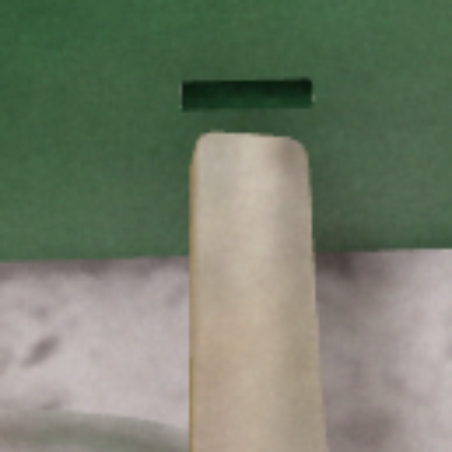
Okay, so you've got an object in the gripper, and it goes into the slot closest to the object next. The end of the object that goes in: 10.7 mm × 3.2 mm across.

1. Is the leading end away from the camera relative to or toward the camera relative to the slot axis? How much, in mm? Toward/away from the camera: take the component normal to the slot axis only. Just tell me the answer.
toward, 2.4 mm

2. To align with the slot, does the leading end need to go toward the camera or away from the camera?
away

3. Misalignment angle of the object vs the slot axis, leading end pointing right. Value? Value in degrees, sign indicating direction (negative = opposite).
1

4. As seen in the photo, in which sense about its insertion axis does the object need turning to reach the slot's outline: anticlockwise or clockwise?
anticlockwise

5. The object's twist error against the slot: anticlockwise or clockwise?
The twist error is clockwise.

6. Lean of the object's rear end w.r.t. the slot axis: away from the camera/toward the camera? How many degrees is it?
away, 4°
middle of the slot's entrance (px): x=246, y=94
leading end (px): x=249, y=142
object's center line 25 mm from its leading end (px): x=249, y=406
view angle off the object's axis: 64°
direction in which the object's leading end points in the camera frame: [-0.01, -0.85, 0.52]
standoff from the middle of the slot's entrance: 6.6 mm
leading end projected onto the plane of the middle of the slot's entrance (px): x=248, y=81
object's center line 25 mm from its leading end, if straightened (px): x=252, y=398
